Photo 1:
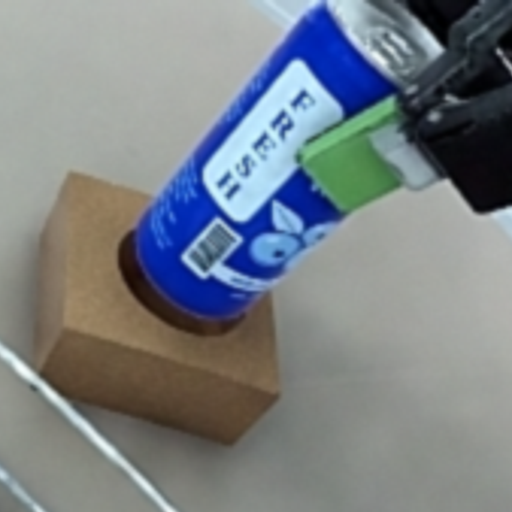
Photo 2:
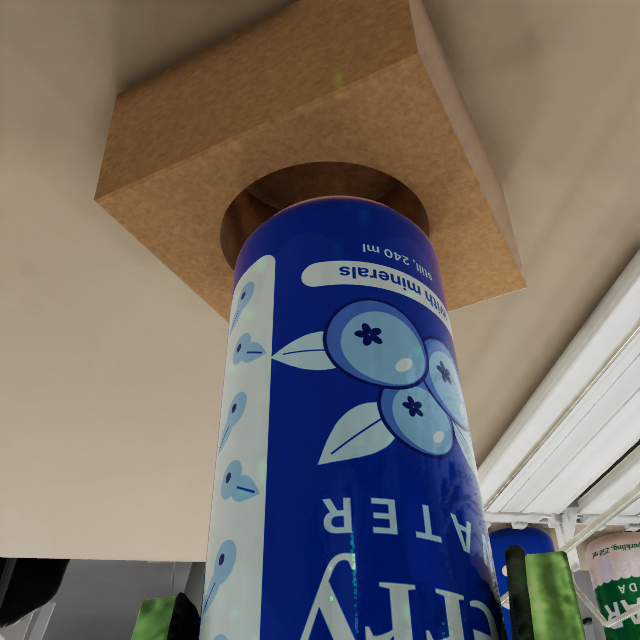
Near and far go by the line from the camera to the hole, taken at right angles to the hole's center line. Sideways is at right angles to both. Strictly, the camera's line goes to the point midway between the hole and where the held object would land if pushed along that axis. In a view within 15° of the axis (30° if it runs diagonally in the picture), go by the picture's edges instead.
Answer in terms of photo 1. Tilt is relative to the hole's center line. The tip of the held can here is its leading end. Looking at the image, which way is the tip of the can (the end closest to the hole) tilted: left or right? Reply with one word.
left
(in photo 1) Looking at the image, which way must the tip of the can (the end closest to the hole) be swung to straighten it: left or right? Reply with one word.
right
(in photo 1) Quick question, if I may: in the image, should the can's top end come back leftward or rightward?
It should come back 6° leftward.
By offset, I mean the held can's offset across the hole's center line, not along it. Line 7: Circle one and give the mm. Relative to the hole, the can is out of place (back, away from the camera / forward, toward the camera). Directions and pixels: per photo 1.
Forward, toward the camera, 2.6 mm
